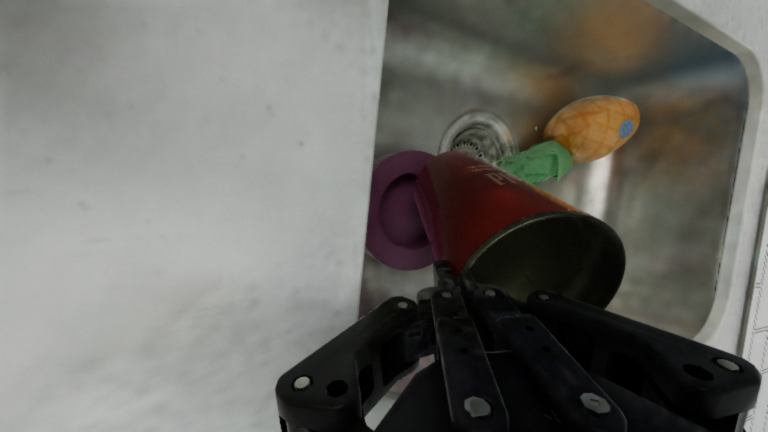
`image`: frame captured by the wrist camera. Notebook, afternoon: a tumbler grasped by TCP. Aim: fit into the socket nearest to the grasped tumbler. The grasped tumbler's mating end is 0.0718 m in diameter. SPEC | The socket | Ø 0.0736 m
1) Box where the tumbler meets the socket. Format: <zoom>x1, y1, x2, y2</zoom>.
<zoom>210, 10, 610, 410</zoom>
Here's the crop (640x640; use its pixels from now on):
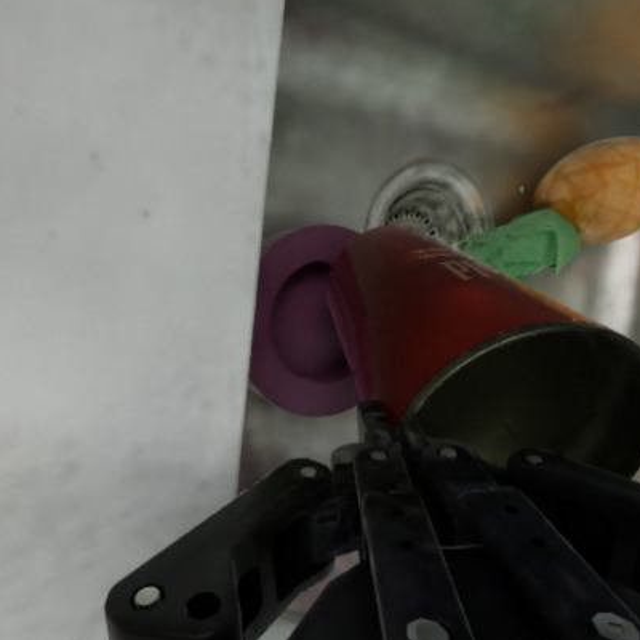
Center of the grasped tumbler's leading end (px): (385, 283)
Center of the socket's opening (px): (327, 322)
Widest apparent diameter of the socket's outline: 125 px
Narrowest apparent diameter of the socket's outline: 109 px
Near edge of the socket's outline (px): (269, 318)
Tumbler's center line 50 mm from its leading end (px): (418, 322)
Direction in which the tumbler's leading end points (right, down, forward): [-0.12, -0.45, 0.88]
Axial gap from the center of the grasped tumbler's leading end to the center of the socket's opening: 21 mm
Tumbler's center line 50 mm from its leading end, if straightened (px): (448, 284)
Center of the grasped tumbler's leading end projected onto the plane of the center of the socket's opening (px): (364, 283)
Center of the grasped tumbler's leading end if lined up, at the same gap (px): (346, 325)
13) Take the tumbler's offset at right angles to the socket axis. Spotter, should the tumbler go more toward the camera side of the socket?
Yes
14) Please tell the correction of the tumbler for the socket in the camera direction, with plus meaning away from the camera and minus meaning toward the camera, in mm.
-23 mm
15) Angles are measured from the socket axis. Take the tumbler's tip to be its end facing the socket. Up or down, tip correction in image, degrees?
Down 22°
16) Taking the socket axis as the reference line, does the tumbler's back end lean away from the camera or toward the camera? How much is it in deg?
Toward, 14 degrees
